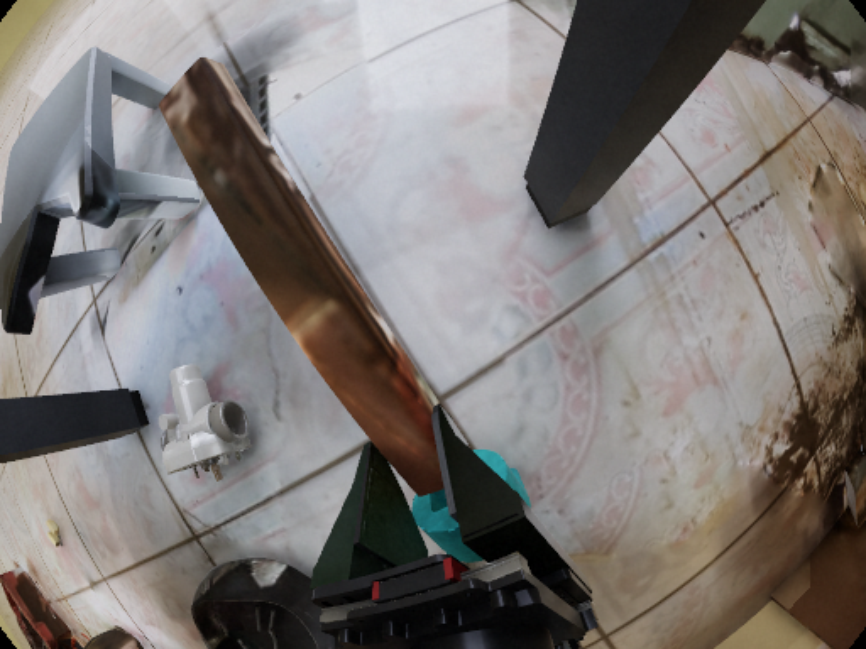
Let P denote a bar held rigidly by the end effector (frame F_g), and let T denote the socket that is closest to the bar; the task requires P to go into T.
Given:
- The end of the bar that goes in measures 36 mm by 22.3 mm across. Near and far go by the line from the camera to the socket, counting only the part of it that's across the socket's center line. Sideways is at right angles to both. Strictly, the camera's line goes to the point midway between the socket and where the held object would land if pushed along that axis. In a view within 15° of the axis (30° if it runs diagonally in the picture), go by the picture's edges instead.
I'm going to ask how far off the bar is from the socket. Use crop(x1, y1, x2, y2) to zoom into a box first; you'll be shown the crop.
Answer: crop(280, 260, 640, 620)
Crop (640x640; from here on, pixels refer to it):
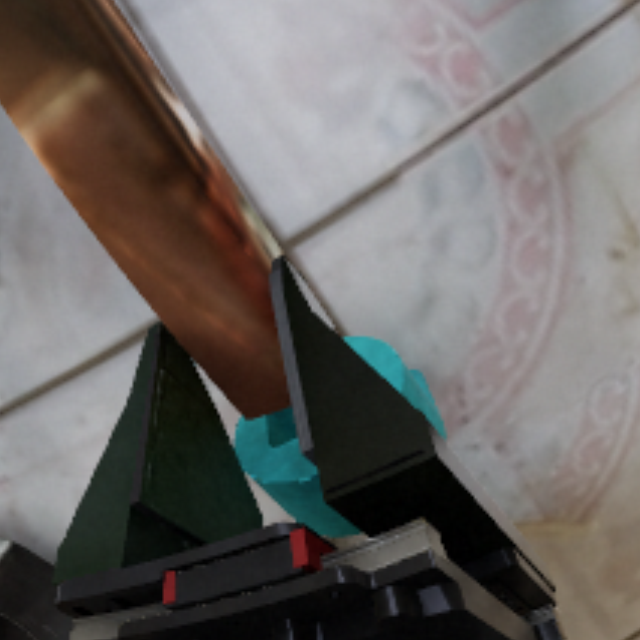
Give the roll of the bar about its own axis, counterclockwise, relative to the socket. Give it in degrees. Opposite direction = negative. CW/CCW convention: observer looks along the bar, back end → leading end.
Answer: -12
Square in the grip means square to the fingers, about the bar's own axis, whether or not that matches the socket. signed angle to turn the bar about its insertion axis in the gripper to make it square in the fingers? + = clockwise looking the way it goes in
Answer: -7°
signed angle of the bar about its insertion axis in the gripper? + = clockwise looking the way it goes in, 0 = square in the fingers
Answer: +7°
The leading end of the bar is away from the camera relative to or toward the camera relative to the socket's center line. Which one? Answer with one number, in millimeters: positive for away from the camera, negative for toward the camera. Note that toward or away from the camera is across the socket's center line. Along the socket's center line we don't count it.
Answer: -7
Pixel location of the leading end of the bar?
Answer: (296, 381)
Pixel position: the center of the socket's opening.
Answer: (314, 404)
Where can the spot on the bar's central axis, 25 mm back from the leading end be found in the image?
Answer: (253, 327)
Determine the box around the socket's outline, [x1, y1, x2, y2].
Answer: [264, 358, 369, 450]
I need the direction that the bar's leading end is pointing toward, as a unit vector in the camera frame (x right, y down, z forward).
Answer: [0.52, 0.82, 0.25]
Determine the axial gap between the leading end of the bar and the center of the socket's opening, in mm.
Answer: 17
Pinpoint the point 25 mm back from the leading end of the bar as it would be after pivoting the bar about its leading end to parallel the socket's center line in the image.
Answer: (252, 327)
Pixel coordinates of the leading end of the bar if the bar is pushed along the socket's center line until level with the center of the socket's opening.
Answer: (323, 413)
